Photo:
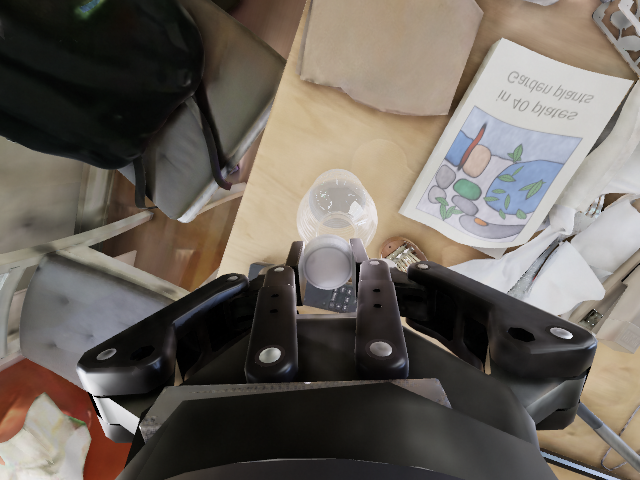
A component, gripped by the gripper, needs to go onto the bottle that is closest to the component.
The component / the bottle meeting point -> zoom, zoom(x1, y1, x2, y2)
zoom(280, 180, 400, 300)
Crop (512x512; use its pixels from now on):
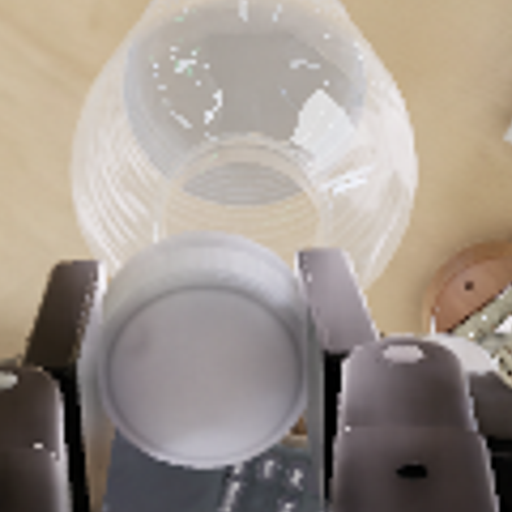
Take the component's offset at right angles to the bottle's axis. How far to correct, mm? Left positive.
-4 mm
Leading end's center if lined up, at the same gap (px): (240, 286)
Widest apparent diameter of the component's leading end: 218 px
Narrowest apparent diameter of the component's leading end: 197 px
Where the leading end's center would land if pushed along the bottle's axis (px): (211, 263)
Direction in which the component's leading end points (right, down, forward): [0.02, -0.36, 0.93]
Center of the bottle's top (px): (241, 223)
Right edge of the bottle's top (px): (333, 229)
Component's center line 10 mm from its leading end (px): (205, 366)
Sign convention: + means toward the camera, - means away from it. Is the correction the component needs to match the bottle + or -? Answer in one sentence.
The correction is +.
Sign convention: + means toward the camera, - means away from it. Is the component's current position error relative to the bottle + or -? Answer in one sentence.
The error is -.
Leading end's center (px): (204, 332)
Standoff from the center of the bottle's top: 30 mm
